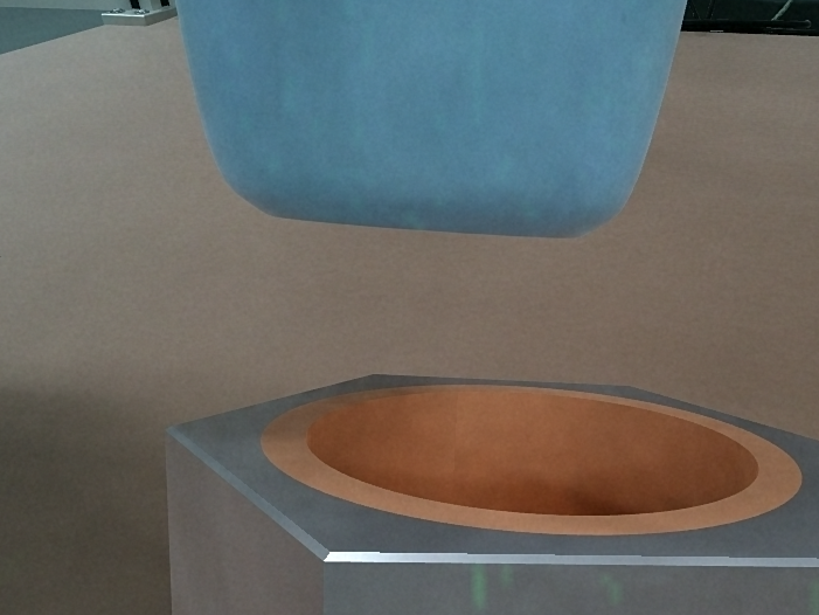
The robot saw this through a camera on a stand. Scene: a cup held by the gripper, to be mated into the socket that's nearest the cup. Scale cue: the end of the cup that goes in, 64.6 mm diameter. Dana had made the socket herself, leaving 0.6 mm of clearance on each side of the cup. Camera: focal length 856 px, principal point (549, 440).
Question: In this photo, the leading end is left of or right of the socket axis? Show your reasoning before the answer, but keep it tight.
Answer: Leading end at (428, 226), socket at (534, 438)
Gap along the axis ≈ 29.5 mm
Pushed straight in, it lands at (420, 425)
Its miss has a component of 114.4 px left
Scale that way ≈ 6.64 px/mm
Offset = 114.4 / 6.64 = 17.2 mm
=> left

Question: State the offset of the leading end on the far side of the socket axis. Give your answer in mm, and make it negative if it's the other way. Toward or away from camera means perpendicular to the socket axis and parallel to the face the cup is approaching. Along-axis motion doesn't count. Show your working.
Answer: Leading end at (428, 226), socket at (534, 438)
Gap along the axis ≈ 29.5 mm
Pushed straight in, it lands at (420, 425)
Its miss has a component of 7.1 px away from the camera
Scale that way ≈ 1.67 px/mm
Offset = 7.1 / 1.67 = 4.3 mm
=> +4.3
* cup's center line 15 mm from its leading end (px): (432, 115)
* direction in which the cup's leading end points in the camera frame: [-0.07, 0.96, 0.26]
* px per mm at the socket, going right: 6.7
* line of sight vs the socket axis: 75 deg
